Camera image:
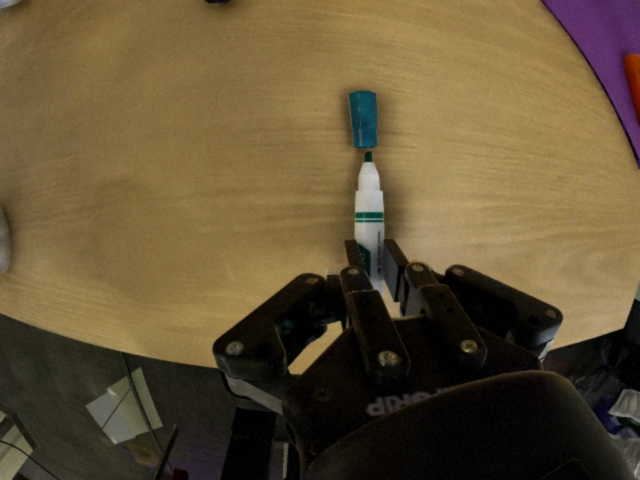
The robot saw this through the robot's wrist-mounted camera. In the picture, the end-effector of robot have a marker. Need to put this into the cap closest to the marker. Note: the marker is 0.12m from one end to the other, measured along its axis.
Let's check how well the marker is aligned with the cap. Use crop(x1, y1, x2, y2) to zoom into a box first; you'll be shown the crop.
crop(330, 100, 430, 200)
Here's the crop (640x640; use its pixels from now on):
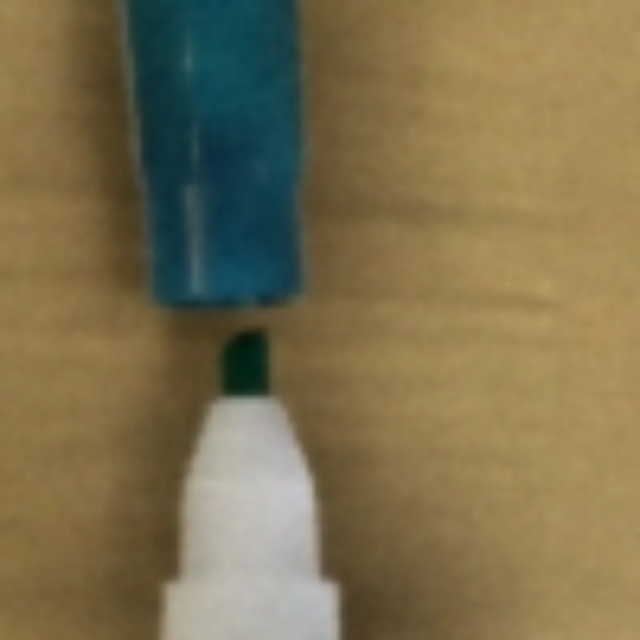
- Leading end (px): (247,326)
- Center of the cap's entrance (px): (228,303)
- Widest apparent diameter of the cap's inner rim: 140 px
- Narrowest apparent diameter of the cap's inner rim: 11 px
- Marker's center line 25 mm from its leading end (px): (254,590)
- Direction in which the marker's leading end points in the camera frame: [-0.01, -1.00, -0.07]
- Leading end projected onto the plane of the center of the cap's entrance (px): (246,303)
